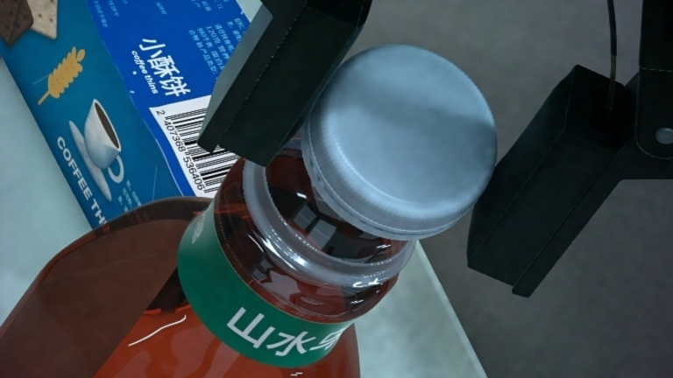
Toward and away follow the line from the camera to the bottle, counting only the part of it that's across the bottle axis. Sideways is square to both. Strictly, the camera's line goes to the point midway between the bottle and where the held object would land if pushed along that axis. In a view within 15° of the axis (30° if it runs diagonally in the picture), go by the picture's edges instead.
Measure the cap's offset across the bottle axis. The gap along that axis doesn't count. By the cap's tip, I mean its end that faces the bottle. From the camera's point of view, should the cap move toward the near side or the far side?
Toward the near side.
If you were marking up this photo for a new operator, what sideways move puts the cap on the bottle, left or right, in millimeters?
Left, 2.6 mm
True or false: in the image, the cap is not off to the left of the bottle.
True
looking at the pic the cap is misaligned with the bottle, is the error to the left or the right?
to the right
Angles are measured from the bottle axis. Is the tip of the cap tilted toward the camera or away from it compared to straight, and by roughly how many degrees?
Away from the camera, 14.4°
